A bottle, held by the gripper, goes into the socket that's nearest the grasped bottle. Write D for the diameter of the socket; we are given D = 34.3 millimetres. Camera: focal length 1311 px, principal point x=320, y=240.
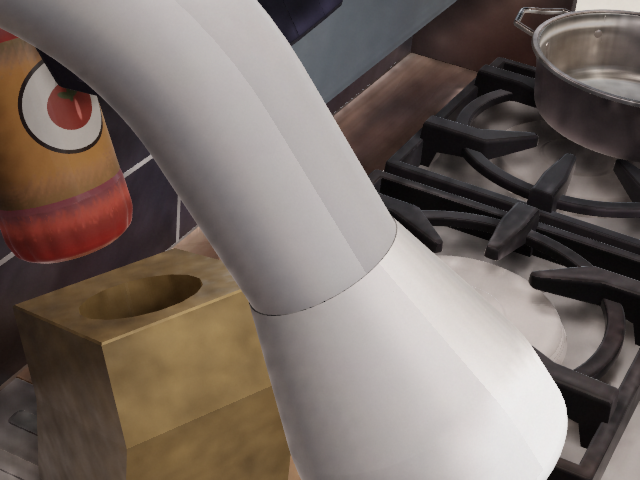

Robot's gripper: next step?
Swing the bottle's back end 4° right and 3° away from the camera, pivoting on its leading end. Shift the bottle 13.2 mm right and 15.7 mm away from the camera. Then slide it straight in.
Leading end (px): x=76, y=244
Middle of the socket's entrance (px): x=140, y=296
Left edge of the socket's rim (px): x=78, y=311
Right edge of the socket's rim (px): x=202, y=281
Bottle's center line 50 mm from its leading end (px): x=14, y=58
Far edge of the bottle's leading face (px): x=74, y=229
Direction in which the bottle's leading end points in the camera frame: [0.24, 0.91, 0.32]
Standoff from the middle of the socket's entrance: 22.1 mm
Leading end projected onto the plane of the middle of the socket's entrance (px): x=96, y=324
